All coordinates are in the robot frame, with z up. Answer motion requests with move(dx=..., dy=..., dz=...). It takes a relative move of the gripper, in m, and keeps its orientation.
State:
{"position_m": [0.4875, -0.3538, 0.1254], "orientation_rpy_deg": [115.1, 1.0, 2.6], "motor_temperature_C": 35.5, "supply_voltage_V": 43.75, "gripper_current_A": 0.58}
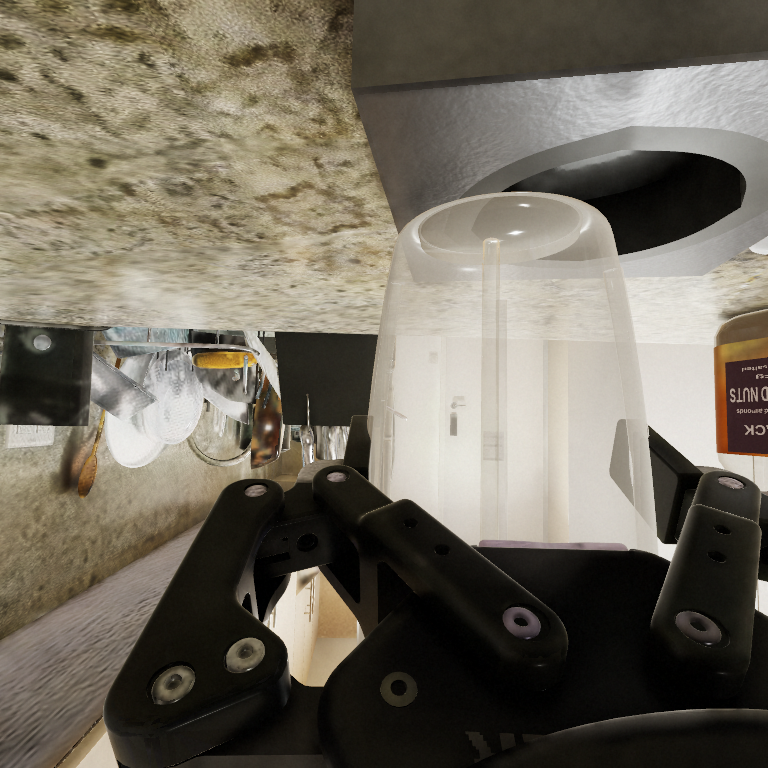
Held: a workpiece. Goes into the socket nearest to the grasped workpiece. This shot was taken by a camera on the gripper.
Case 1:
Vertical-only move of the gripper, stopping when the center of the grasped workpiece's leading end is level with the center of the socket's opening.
move(dx=0.0000, dy=0.0000, dz=-0.0017)
